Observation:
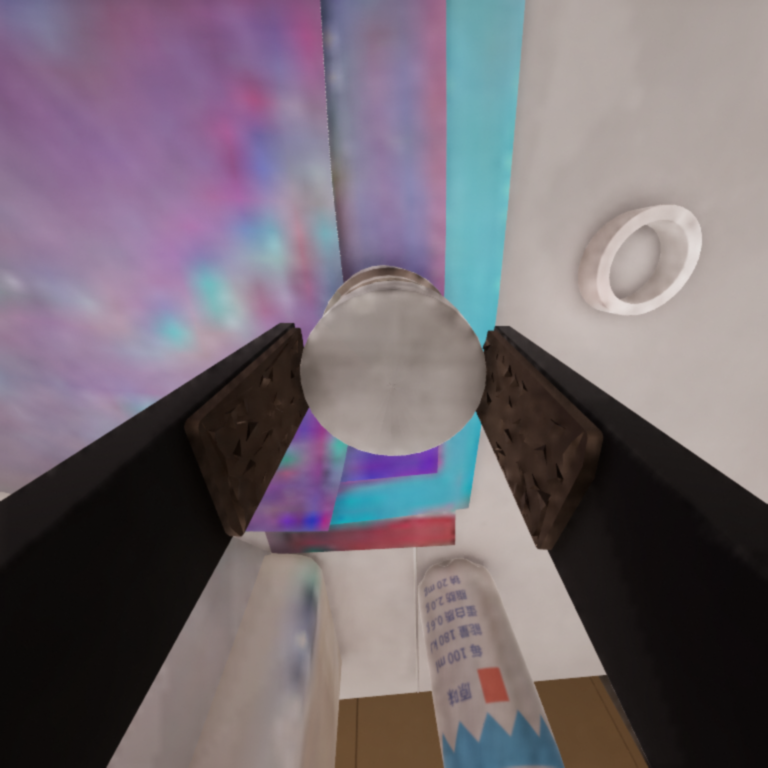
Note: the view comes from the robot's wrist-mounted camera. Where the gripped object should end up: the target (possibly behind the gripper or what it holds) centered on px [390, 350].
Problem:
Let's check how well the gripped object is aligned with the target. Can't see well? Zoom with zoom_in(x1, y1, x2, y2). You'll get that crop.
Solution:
zoom_in(270, 220, 500, 450)
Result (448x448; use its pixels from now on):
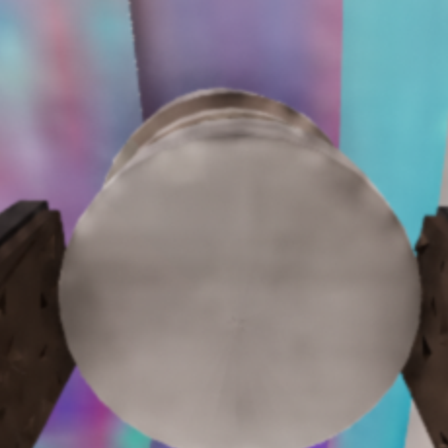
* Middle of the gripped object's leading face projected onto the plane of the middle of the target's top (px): (235, 265)
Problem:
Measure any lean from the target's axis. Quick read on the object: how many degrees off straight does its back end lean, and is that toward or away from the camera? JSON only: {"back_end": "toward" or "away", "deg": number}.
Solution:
{"back_end": "away", "deg": 3}
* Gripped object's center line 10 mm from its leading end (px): (237, 307)
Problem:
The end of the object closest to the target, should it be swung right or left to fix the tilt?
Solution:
It should be swung left.
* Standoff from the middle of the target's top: 6.7 mm
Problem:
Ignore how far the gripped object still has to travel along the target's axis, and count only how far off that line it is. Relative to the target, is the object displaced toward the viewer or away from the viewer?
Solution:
Away from the viewer
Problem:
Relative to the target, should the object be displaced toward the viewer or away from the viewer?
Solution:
Toward the viewer
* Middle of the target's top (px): (234, 254)
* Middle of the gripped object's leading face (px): (238, 279)
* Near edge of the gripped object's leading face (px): (201, 121)
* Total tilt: 7°
